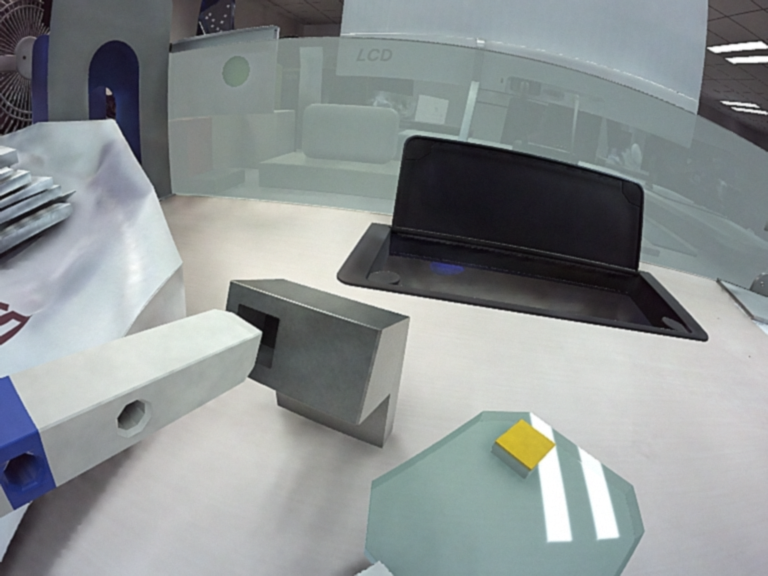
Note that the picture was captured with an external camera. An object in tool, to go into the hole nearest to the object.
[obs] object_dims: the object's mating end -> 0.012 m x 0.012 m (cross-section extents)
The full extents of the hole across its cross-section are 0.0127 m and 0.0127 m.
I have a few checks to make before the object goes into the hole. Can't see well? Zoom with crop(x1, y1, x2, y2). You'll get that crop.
crop(90, 180, 350, 440)
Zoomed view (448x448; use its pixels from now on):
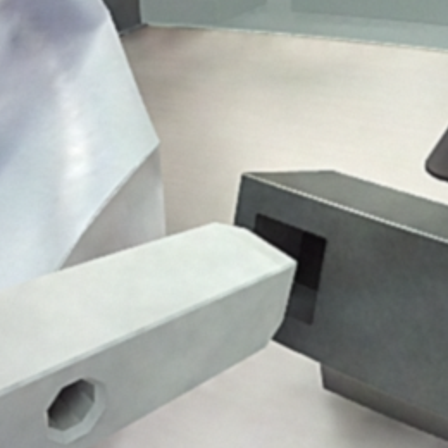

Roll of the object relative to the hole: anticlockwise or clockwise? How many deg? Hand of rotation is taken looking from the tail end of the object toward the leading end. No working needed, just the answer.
11 degrees clockwise

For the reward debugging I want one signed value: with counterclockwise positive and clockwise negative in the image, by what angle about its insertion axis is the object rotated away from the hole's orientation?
-11°

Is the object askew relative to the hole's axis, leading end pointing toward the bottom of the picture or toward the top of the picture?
Up

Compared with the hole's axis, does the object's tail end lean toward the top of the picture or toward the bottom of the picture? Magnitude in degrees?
7 degrees down

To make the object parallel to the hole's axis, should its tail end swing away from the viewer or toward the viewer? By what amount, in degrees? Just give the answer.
4 degrees toward

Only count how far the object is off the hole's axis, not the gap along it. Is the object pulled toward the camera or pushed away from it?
pulled

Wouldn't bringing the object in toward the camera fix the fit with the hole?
No

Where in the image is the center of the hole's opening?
[283, 268]

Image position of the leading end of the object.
[264, 274]

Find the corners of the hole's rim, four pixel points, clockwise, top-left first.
[256, 212], [327, 238], [312, 326], [244, 295]

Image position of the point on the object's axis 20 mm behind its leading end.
[146, 325]

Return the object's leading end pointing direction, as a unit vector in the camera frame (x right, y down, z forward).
[0.34, -0.16, 0.93]

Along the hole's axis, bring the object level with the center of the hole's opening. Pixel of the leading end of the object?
[293, 267]
